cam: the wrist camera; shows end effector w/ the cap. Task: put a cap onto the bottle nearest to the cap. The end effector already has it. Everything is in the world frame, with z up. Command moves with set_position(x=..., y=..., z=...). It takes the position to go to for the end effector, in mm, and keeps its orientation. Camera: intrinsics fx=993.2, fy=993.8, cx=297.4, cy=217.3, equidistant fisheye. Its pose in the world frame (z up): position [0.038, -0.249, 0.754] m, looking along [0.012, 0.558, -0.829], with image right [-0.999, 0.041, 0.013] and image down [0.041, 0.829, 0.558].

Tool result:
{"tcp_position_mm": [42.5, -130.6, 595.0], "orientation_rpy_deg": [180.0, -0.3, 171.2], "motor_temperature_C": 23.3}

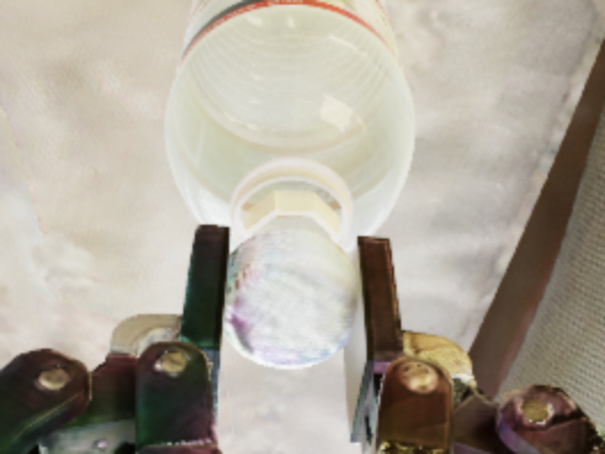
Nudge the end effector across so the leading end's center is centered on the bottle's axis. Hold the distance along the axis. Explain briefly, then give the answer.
Now at [42.5, -130.6, 595.0]
Move by [-0.6, 5.9, 0.0]
x: 42.5 - 0.6 = 41.9
y: -130.6 + 5.9 = -124.7
z: 595.0 + 0.0 = 595.0
Answer: set_position(x=41.9, y=-124.7, z=595.0)
